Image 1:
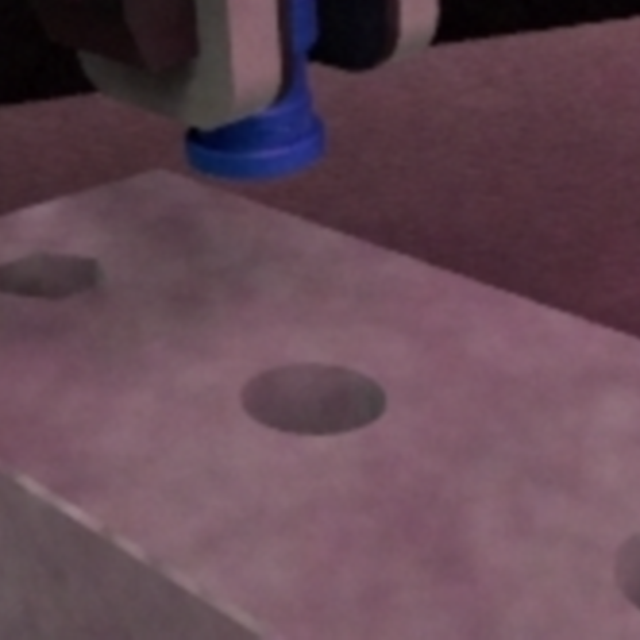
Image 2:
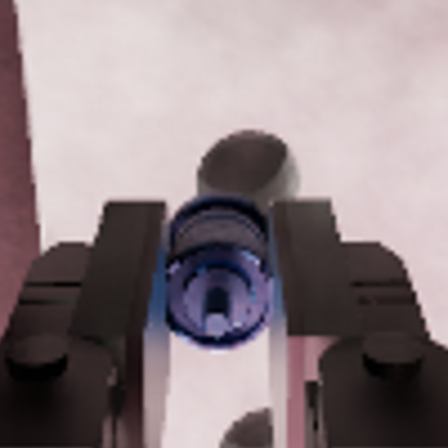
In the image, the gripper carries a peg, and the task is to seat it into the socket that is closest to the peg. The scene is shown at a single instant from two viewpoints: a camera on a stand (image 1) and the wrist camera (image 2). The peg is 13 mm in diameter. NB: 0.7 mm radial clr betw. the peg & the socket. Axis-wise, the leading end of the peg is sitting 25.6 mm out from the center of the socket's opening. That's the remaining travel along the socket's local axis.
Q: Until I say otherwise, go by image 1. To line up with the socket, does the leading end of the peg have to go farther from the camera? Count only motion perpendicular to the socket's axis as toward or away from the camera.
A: Yes
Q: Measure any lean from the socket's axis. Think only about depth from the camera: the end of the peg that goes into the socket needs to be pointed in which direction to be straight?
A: Toward the camera
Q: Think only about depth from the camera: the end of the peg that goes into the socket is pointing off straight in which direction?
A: Away from the camera
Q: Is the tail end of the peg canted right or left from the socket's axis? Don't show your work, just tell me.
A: Left
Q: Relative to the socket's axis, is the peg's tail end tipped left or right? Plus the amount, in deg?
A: 5° left
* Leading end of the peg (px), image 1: [256, 153]
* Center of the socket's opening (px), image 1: [312, 397]
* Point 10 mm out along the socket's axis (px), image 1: [316, 301]
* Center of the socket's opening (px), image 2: [248, 180]
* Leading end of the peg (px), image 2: [220, 241]
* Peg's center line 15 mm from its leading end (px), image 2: [217, 294]
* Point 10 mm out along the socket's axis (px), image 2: [257, 207]
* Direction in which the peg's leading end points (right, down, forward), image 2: [0.00, -0.19, 0.98]
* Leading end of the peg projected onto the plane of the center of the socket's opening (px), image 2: [202, 167]
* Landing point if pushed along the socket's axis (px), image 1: [249, 410]
